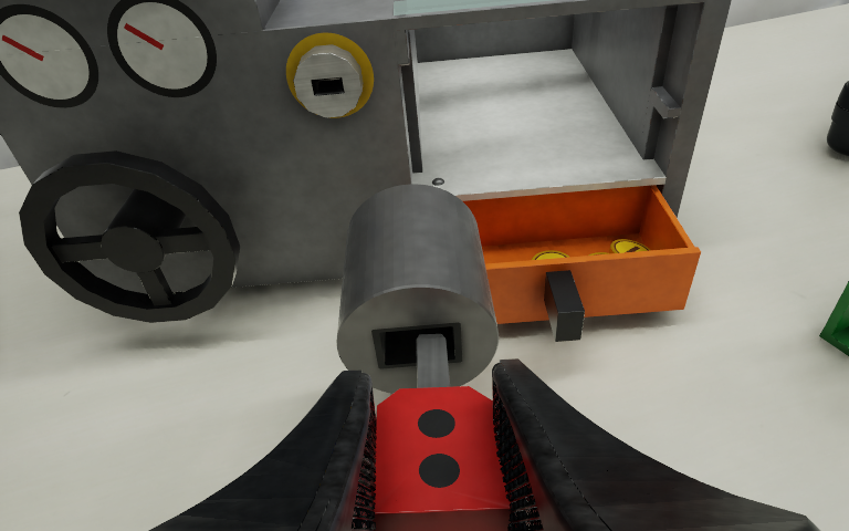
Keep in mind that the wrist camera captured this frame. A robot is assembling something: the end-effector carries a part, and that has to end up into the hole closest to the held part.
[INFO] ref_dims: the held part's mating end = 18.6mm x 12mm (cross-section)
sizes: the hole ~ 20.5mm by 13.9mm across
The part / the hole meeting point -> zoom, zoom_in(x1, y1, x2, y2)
zoom_in(200, 121, 610, 531)
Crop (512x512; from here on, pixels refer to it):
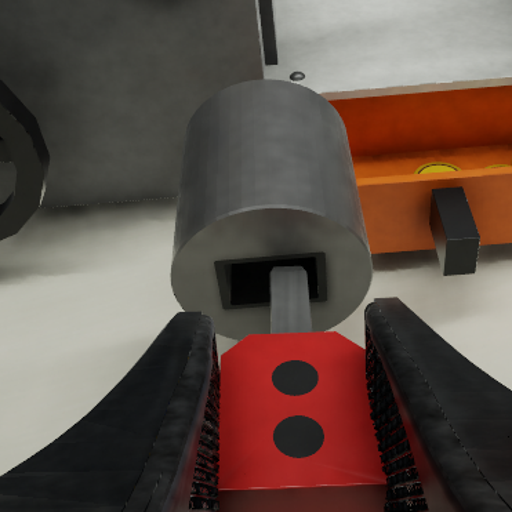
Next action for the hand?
Tilt the part's tail end 8° away from the camera, pivoting on its leading end. Turn it 3° counterclockwise, as seen from its tail end. Shift the part 0.36 cm left and 0.58 cm away from the camera. Then slide it straight in.
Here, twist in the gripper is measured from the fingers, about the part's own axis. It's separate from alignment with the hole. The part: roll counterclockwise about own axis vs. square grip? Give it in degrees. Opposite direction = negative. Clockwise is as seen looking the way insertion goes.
-2
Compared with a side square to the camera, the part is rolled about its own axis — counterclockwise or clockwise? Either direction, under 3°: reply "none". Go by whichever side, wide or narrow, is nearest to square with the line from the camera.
none
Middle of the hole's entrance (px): [272, 281]
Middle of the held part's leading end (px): [287, 268]
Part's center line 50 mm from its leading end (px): [299, 466]
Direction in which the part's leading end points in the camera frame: [-0.03, -0.53, 0.85]
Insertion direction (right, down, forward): [-0.04, -0.64, 0.77]
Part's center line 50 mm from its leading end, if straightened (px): [303, 490]
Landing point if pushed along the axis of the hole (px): [287, 263]
